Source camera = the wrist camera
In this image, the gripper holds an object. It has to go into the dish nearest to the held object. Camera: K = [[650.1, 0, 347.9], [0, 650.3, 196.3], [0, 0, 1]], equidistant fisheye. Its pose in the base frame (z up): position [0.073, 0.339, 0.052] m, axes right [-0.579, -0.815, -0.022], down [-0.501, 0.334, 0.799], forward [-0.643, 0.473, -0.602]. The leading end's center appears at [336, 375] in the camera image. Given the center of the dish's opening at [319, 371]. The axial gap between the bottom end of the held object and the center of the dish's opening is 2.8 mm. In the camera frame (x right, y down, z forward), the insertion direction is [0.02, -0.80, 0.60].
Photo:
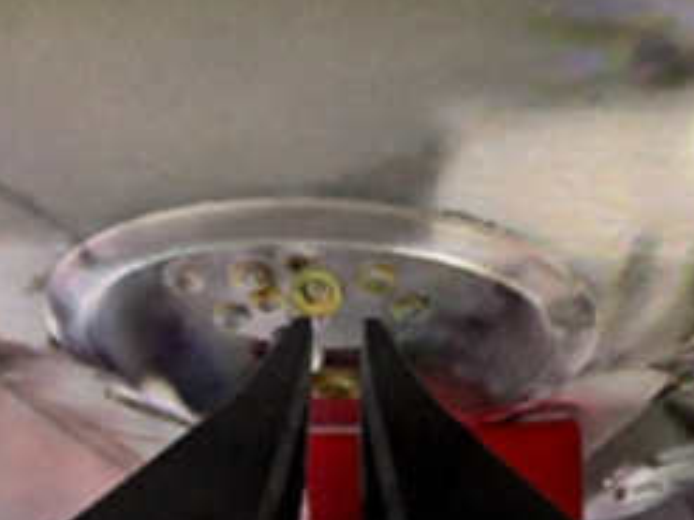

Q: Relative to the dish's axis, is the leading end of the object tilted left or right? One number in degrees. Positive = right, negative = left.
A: 0
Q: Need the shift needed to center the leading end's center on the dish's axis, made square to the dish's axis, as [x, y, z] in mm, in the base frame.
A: [-1.8, 5.8, 0.0]
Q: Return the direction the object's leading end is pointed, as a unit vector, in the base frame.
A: [0.01, -0.01, -1.00]
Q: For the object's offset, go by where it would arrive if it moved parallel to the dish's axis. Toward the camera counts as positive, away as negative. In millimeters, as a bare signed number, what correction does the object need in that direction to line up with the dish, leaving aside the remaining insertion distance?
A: -5.0
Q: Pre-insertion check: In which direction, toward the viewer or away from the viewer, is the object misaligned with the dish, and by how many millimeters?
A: Toward the viewer, 5.0 mm
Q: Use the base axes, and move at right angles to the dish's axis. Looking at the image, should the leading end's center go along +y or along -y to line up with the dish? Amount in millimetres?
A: +y, 5.8 mm
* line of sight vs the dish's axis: 68 deg
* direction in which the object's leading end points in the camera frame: [0.02, -0.81, 0.59]
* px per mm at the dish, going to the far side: 1.8
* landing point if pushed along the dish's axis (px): [337, 362]
